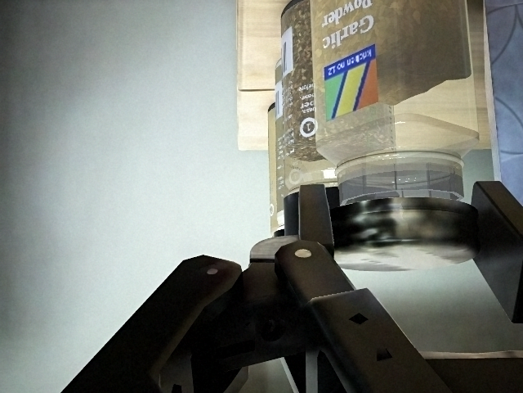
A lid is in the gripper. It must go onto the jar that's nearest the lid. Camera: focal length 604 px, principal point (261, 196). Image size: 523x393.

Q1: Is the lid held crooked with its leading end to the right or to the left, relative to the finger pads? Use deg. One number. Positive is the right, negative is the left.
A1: 0
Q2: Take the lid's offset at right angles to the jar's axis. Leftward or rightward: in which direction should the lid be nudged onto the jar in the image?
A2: Rightward
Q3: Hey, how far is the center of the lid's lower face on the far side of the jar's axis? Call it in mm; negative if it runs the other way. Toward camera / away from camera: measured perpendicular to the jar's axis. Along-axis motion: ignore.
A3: -20.9
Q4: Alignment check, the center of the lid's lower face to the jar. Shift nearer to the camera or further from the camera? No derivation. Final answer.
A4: Further
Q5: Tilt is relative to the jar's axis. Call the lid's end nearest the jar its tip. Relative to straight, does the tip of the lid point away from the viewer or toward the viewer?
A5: away
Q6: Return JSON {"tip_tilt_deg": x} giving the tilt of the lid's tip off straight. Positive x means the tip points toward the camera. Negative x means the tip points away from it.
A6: {"tip_tilt_deg": -5}
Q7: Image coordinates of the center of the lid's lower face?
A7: (395, 218)
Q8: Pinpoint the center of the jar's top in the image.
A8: (399, 201)
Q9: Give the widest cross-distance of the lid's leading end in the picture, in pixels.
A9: 161 px
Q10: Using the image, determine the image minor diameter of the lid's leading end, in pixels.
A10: 38 px
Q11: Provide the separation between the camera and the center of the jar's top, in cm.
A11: 19.6 cm
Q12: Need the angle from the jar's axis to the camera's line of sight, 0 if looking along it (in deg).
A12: 80°
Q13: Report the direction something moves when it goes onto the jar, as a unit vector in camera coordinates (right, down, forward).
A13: [-0.02, -0.98, 0.20]
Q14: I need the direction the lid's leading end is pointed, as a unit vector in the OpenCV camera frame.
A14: [0.00, -0.96, 0.28]
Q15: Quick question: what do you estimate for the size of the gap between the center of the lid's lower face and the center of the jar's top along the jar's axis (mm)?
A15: 8.5 mm
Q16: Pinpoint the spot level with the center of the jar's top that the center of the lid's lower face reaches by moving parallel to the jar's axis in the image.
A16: (393, 189)
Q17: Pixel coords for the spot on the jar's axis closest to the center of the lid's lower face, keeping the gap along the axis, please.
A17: (401, 228)
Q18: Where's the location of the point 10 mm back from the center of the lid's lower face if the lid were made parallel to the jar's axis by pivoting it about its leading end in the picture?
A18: (397, 254)
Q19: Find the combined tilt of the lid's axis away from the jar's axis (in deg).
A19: 5°
